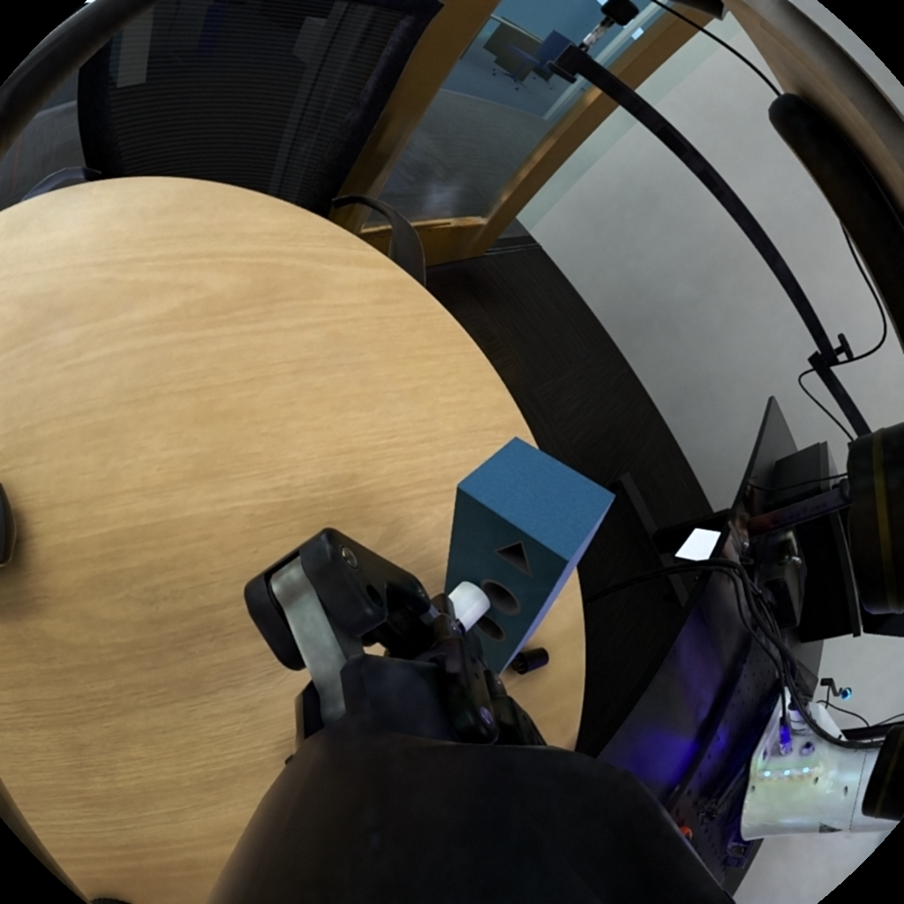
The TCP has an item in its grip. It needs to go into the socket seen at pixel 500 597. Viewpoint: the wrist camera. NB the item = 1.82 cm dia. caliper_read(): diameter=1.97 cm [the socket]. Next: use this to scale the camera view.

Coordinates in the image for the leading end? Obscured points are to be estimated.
(475, 594)
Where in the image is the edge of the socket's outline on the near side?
(507, 590)
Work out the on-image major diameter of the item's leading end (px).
37
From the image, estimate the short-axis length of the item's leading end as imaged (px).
15
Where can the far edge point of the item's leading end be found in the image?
(470, 600)
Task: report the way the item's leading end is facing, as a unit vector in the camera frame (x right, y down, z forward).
[0.66, -0.49, 0.58]
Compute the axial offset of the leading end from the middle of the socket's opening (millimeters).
1.5
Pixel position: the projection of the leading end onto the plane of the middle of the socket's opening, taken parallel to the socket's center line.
(477, 592)
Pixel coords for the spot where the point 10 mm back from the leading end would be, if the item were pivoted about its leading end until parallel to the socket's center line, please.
(462, 608)
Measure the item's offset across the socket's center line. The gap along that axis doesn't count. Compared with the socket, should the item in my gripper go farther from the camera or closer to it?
It should go closer to the camera.
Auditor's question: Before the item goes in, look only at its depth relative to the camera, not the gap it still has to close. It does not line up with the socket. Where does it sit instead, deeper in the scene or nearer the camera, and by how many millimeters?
Deeper in the scene, 12.0 mm
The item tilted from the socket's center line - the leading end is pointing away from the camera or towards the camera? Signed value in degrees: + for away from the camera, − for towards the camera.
-1
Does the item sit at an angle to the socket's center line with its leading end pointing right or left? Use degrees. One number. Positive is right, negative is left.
0
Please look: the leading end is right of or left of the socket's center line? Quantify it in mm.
9.4 mm left
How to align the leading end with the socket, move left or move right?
Right
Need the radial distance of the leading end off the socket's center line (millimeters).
15.3
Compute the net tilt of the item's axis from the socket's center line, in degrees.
1
